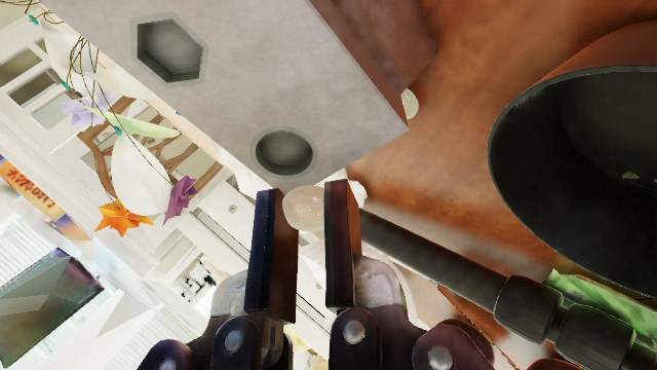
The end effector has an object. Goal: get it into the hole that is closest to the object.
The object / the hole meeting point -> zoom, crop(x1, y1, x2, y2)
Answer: crop(220, 90, 420, 290)
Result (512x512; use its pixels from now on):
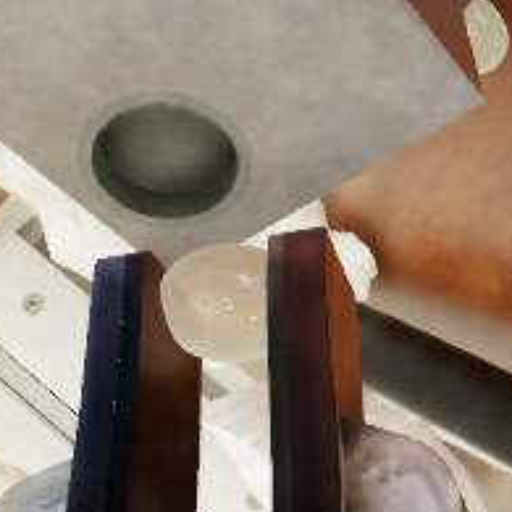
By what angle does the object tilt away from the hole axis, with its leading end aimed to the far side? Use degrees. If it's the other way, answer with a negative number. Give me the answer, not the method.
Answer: -8
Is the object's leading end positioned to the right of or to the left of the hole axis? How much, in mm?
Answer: Right, 11.5 mm
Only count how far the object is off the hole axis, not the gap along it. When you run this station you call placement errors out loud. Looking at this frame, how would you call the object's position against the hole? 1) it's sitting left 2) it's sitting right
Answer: 2
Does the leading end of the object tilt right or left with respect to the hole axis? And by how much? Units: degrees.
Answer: Left, 1 deg
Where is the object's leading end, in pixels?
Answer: (234, 277)
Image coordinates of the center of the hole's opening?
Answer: (164, 164)
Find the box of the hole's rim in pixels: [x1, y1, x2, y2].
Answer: [91, 103, 238, 218]
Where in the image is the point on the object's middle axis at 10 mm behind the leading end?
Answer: (231, 343)
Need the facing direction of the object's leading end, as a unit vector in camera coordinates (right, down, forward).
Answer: [0.01, -0.79, 0.61]
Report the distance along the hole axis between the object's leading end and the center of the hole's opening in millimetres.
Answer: 20.8 mm
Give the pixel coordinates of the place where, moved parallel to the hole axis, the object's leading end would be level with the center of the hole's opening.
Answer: (242, 176)
